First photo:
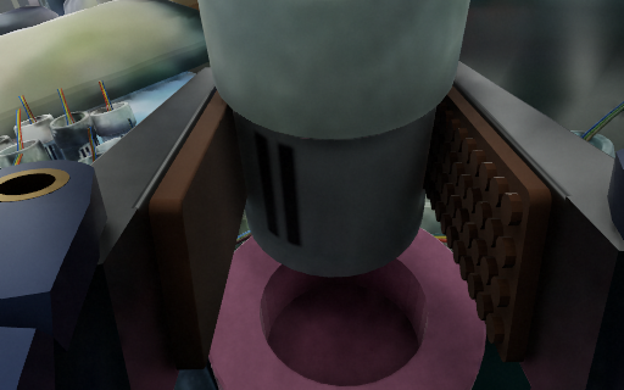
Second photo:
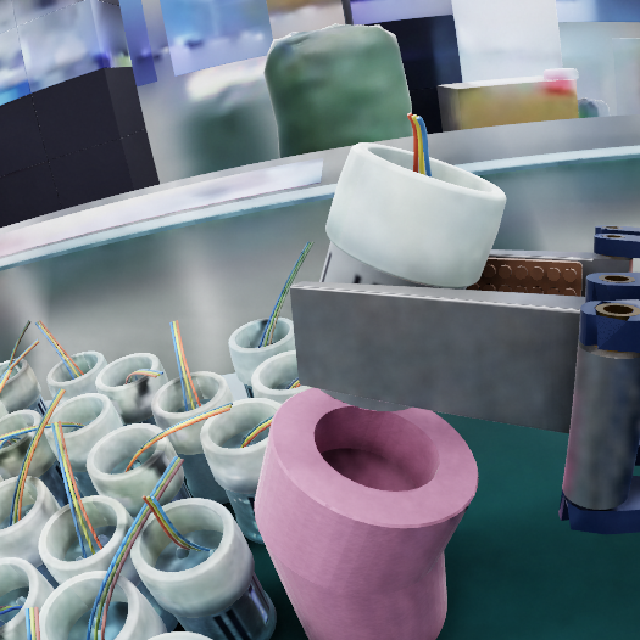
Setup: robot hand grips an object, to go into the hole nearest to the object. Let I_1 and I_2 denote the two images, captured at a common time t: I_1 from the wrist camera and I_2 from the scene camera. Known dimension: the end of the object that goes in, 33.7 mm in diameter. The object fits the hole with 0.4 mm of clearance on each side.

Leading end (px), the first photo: x=333, y=206
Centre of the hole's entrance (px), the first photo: x=343, y=306
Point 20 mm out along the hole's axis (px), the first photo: x=344, y=244
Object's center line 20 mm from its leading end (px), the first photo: x=333, y=126
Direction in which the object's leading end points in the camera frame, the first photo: [0.03, 0.68, 0.73]
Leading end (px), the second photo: x=362, y=370
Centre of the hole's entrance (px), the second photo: x=378, y=445
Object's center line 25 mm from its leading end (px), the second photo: x=393, y=280
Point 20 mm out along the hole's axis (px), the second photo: x=400, y=383
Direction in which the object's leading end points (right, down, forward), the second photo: [-0.27, 0.87, 0.42]
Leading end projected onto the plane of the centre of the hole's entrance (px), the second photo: x=343, y=430
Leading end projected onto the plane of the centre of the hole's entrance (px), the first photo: x=333, y=267
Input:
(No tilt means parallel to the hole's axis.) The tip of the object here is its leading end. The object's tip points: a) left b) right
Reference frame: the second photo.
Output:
a
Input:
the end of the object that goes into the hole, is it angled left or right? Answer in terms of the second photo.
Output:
left
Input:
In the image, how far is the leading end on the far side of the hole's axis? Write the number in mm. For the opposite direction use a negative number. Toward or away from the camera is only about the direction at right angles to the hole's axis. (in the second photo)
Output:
1.1
